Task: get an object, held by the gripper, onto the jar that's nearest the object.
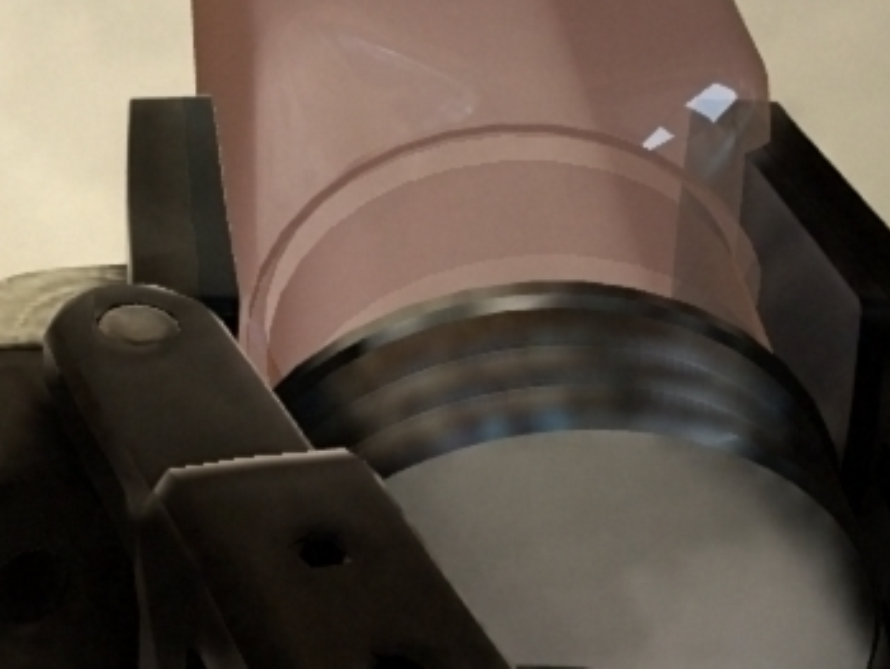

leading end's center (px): (517, 519)
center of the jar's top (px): (532, 454)
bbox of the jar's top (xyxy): [278, 257, 790, 628]
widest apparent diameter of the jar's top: 516 px
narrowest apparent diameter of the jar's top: 369 px
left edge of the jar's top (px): (278, 485)
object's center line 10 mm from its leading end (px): (543, 633)
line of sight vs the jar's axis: 46 degrees
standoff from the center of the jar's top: 5.5 mm
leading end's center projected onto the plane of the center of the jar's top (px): (508, 461)

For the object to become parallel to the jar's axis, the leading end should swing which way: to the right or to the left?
right

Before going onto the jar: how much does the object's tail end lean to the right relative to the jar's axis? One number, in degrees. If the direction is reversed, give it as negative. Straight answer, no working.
+2

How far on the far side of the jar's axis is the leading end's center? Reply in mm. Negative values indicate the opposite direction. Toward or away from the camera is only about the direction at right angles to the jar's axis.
+0.5
